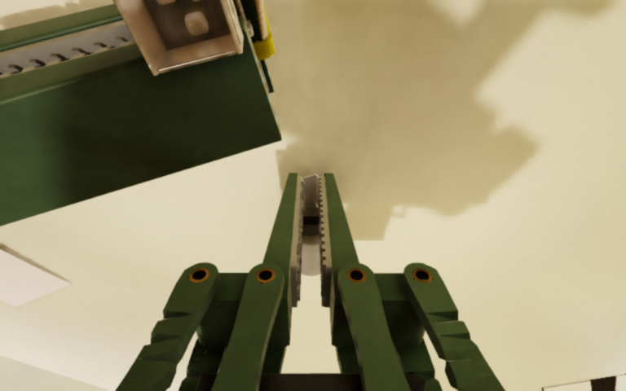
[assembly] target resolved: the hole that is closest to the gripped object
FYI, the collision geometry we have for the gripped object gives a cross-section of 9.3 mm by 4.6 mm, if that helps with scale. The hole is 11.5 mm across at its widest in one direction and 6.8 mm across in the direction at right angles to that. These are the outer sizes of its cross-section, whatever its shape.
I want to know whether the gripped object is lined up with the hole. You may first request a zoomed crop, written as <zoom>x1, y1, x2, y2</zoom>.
<zoom>240, 150, 340, 250</zoom>
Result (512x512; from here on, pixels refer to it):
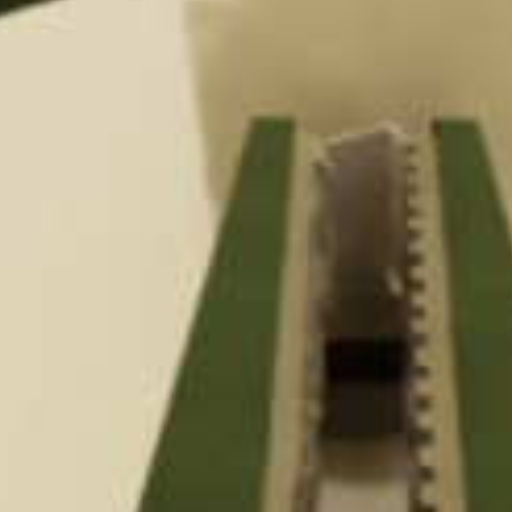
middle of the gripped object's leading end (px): (360, 287)
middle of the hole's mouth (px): (357, 361)
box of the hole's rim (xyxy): [303, 338, 411, 385]
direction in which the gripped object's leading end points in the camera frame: [-0.01, 0.77, 0.63]
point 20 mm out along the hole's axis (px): (350, 220)
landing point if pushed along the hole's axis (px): (361, 309)
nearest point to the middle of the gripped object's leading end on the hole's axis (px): (356, 339)

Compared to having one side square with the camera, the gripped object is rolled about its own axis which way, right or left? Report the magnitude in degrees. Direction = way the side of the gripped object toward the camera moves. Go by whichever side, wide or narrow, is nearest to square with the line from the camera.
23.1° right

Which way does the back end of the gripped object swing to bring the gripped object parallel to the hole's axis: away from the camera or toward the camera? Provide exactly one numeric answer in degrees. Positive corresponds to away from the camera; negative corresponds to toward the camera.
-1.1

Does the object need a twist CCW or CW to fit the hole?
It needs a 23.5° twist CW.

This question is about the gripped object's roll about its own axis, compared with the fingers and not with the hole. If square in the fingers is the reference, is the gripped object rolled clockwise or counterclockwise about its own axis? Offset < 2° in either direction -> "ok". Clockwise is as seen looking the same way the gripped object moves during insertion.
counterclockwise

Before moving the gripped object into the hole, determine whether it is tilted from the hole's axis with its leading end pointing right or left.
left

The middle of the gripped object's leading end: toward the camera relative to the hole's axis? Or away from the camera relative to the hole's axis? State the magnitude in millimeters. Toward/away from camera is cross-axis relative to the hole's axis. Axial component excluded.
8 mm away
